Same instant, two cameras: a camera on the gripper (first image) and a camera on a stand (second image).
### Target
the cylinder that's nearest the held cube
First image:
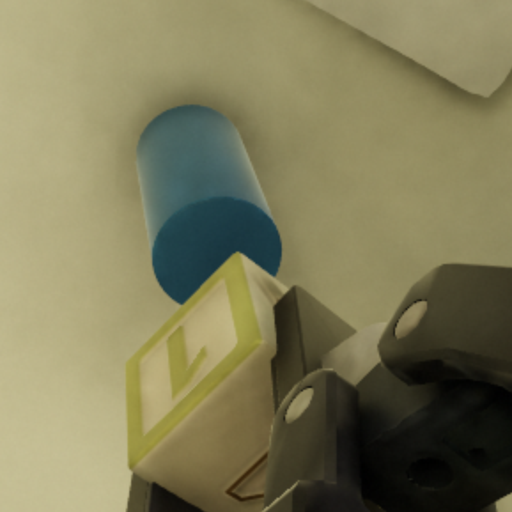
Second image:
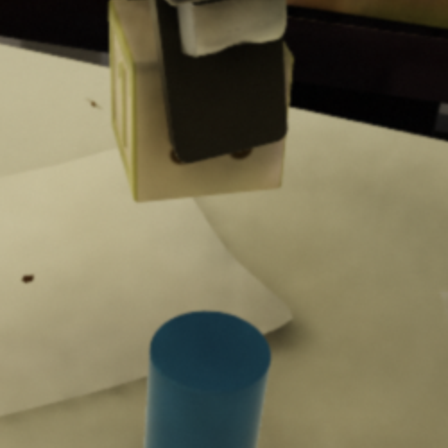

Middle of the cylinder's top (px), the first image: [217, 257]
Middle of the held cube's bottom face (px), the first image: [243, 353]
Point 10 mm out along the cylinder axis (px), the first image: [223, 279]
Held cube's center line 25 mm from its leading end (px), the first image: [264, 440]
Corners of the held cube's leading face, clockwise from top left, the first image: [234, 245], [364, 343], [252, 452], [122, 363]
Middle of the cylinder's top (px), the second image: [210, 349]
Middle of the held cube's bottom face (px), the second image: [193, 157]
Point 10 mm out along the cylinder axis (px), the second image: [214, 317]
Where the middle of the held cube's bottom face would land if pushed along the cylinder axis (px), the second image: [179, 339]
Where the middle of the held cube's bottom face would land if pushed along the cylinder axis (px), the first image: [208, 226]
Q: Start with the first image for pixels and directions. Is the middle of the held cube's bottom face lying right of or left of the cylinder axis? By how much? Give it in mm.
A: Left, 0.1 mm
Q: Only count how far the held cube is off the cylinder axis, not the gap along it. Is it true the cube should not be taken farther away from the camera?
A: No
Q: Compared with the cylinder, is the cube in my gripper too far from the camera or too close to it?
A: It's too close to the camera.
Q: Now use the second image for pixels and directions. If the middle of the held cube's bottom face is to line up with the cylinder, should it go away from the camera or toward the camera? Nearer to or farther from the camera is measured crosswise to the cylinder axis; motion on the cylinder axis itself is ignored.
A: Toward
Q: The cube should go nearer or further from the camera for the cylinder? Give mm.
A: Nearer, 2.3 mm.
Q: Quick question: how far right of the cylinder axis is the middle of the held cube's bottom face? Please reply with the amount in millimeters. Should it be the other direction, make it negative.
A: -7.6
